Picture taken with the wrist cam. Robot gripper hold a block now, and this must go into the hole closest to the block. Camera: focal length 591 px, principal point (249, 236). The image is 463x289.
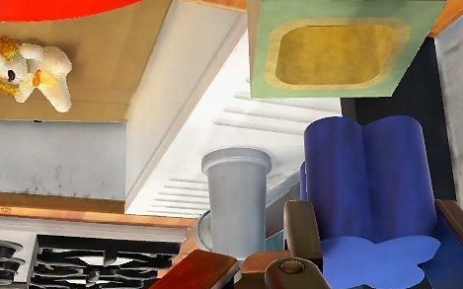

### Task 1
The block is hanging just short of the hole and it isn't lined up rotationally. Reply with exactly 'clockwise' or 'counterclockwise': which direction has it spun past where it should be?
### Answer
counterclockwise
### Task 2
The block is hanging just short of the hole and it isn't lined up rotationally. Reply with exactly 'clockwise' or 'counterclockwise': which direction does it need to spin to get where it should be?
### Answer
clockwise
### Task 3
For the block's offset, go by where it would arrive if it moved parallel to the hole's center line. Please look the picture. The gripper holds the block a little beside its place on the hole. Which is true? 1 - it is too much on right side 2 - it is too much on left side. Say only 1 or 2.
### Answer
1
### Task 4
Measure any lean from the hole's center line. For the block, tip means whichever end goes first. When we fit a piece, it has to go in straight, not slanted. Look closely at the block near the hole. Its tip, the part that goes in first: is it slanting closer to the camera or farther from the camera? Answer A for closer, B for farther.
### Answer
B
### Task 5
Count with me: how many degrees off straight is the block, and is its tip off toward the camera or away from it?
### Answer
15 degrees, away from the camera.
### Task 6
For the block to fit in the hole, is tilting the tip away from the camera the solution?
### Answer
No
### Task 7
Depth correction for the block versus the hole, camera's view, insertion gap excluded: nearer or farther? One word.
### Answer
farther
